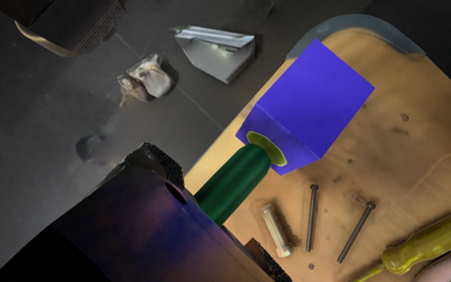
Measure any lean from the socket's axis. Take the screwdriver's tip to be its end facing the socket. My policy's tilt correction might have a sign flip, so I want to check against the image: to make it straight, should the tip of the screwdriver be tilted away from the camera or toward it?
The tip should be tilted away from the camera.
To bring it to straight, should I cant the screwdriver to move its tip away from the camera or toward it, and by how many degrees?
Tip away from the camera, 5.6°
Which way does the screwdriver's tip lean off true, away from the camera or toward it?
Toward
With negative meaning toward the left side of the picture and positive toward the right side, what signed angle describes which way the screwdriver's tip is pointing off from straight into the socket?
+2.3°
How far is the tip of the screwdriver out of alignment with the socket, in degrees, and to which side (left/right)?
2.3 degrees, right
